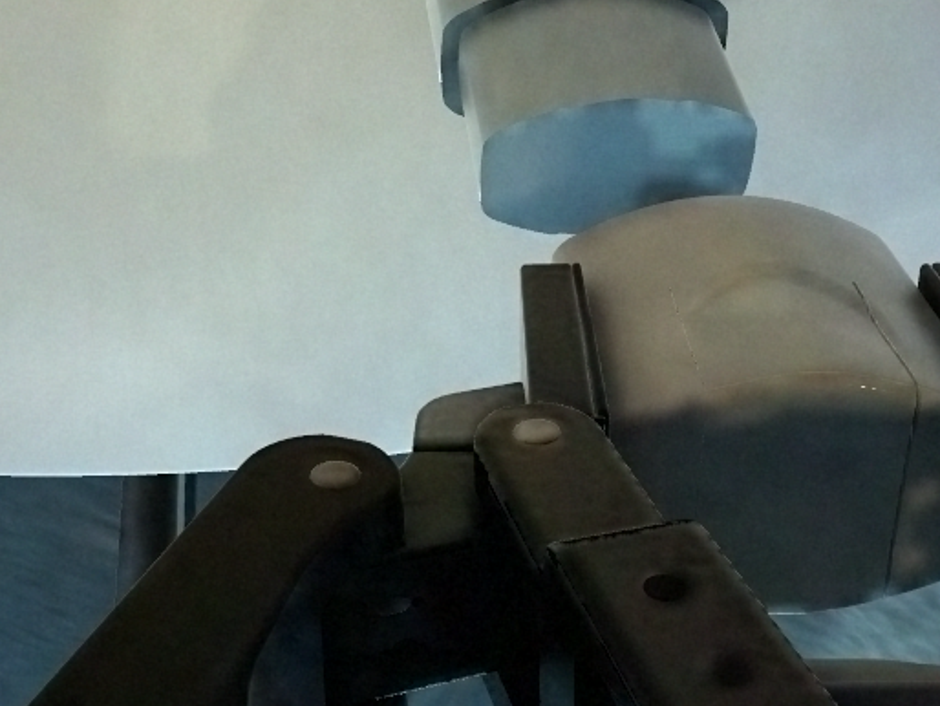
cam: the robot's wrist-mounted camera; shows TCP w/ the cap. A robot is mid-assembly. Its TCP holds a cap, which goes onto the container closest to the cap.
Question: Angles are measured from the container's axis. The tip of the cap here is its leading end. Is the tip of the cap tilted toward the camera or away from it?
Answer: away
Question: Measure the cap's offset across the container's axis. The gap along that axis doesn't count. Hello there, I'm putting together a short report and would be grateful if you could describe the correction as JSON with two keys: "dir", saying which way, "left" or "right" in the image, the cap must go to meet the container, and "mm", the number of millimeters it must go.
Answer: {"dir": "left", "mm": 7.5}
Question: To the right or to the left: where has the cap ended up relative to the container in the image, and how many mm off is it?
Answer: To the right, 7.5 mm
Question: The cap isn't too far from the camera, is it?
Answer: Yes, it is.
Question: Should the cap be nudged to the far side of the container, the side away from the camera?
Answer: No
